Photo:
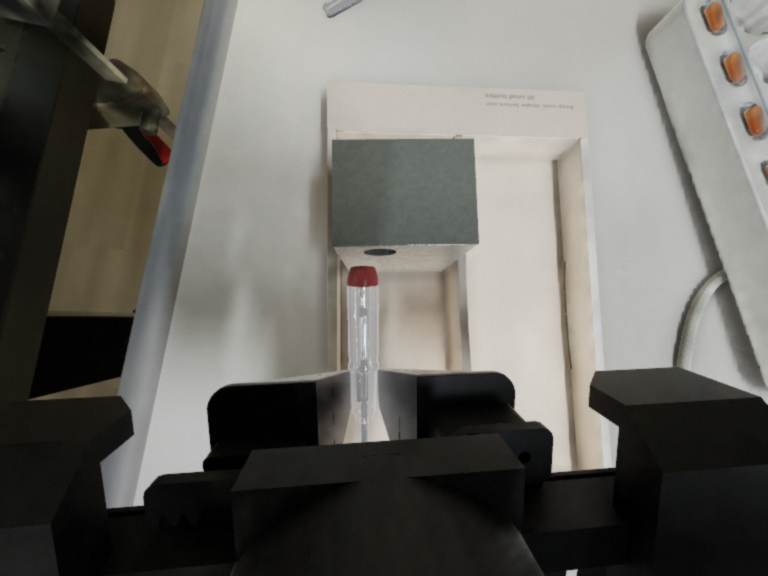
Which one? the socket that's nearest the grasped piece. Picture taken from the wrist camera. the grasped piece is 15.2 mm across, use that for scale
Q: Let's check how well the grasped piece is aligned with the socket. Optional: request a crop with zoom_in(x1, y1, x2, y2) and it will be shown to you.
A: zoom_in(280, 210, 430, 360)
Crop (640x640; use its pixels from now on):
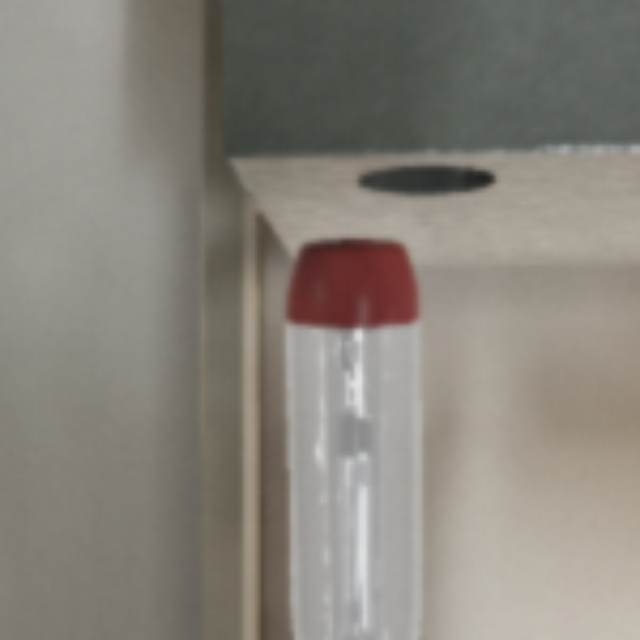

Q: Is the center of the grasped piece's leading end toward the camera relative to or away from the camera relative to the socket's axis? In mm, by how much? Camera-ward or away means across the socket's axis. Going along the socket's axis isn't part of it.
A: Can't tell exactly from this view: somewhere between 9.0 mm toward and 1.0 mm away. A closer look or another angle would help.

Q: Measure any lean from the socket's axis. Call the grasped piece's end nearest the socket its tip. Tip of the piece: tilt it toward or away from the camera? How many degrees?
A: Away, 13°

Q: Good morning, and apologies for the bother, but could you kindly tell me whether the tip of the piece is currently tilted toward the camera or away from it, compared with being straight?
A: Toward
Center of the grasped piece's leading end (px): (352, 242)
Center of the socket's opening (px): (426, 181)
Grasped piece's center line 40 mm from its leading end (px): (356, 587)
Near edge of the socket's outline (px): (428, 165)
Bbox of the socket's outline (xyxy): [356, 165, 496, 195]
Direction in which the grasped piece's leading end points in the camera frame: [0.00, -0.99, -0.14]
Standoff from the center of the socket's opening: 8.0 mm
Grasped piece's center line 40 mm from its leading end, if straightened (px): (356, 606)
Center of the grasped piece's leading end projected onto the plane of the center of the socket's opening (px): (351, 171)
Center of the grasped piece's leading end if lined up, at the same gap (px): (427, 249)
